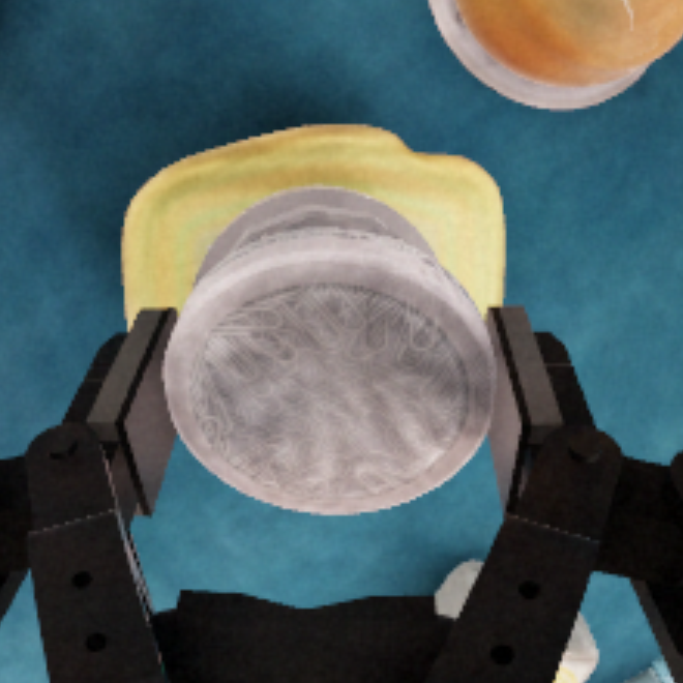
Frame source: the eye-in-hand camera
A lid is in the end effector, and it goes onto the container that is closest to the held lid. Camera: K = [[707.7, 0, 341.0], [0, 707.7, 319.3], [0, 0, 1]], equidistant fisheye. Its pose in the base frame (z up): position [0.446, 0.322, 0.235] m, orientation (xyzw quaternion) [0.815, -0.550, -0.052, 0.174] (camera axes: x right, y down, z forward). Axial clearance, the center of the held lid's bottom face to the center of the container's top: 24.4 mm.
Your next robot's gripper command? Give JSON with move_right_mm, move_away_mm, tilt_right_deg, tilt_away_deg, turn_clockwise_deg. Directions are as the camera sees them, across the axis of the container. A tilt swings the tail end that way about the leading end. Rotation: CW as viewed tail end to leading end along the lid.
{"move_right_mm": 0.4, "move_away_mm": 0.9, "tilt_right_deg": 10, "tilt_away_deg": -11, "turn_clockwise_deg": 0}
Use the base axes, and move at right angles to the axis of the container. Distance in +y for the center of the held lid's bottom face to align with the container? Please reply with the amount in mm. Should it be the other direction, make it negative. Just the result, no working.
-1
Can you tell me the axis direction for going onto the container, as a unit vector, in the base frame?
[0.00, 0.00, -1.00]
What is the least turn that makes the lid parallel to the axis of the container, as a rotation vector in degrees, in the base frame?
[2, 15, 0]
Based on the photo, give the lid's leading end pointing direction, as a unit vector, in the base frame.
[0.26, -0.04, -0.97]
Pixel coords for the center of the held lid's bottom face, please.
(331, 372)
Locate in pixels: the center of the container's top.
(323, 331)
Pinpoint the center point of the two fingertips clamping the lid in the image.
(331, 349)
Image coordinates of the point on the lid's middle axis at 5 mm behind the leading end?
(330, 388)
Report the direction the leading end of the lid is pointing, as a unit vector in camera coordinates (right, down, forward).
[0.03, -0.54, 0.84]
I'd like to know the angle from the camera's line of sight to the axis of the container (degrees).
22 degrees
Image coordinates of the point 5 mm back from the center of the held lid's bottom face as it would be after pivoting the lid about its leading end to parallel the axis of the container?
(333, 383)
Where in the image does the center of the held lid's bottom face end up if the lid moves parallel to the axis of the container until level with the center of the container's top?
(321, 328)
